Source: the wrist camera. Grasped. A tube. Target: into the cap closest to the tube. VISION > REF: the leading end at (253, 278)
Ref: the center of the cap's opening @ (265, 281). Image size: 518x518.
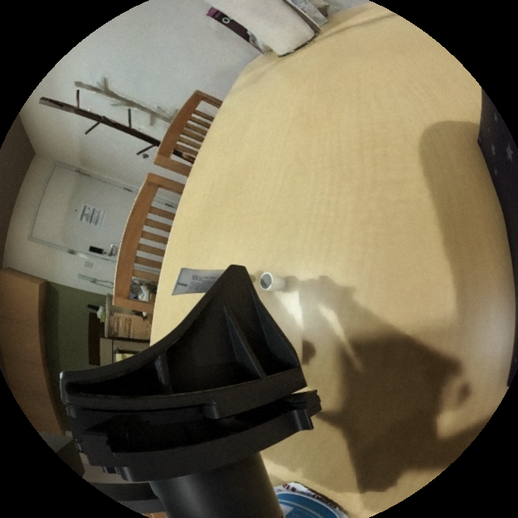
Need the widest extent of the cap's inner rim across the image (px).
15

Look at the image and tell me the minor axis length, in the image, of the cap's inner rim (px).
11

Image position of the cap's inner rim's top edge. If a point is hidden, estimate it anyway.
(267, 273)

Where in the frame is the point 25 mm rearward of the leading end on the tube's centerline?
(227, 280)

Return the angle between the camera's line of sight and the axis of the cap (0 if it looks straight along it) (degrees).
44

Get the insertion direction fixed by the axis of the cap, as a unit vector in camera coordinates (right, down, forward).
[0.70, 0.23, 0.68]

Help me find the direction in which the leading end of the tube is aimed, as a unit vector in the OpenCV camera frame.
[0.69, 0.02, 0.72]

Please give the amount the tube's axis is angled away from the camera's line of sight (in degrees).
46

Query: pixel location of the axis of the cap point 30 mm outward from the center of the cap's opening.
(238, 274)

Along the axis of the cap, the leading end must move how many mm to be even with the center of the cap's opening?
14.4 mm

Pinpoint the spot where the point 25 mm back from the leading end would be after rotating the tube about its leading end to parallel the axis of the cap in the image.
(227, 272)

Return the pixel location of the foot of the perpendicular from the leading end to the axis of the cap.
(253, 278)

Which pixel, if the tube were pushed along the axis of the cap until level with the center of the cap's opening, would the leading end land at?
(265, 281)

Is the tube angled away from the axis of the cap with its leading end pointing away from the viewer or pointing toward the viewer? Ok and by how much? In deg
3° away

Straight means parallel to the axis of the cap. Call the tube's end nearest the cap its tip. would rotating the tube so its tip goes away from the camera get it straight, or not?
no

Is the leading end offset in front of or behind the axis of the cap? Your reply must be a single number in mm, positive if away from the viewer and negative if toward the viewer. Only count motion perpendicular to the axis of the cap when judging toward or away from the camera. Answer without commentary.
+0.4
